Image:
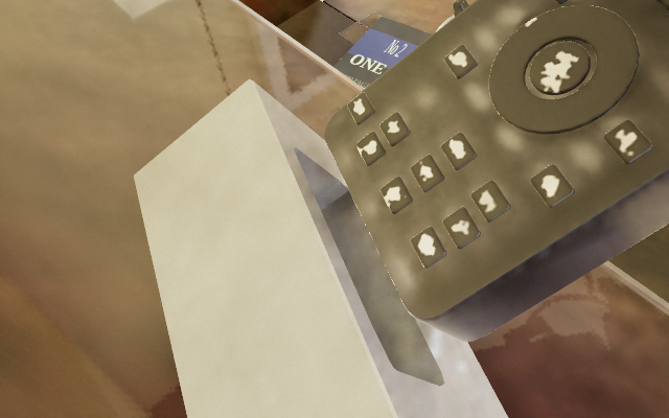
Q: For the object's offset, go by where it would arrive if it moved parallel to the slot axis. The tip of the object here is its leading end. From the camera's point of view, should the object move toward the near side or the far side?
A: Toward the far side.
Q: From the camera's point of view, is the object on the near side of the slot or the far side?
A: The near side.
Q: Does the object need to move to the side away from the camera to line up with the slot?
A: Yes
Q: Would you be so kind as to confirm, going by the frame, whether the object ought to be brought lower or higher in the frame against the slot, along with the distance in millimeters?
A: Lower, 2.7 mm
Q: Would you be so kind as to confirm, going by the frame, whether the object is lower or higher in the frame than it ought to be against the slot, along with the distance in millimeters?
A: Higher, 2.7 mm
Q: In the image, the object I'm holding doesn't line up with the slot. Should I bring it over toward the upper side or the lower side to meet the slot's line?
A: lower
